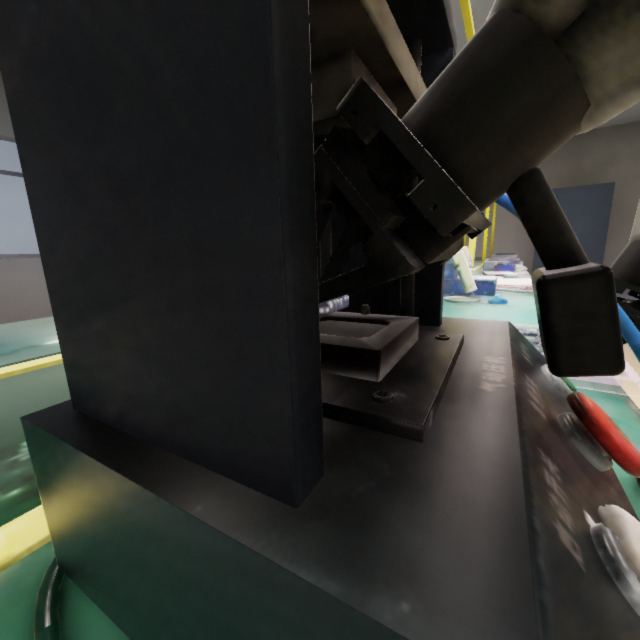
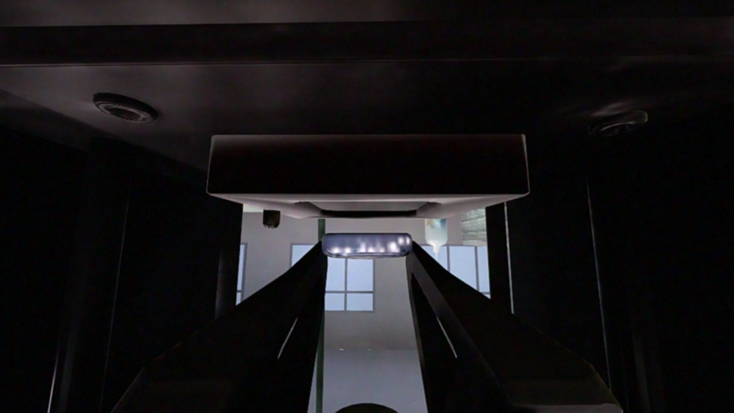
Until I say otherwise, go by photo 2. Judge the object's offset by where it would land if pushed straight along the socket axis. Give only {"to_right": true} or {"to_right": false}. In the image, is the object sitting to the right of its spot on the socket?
{"to_right": false}
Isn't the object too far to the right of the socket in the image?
No
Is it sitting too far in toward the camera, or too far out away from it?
Too far out away from it
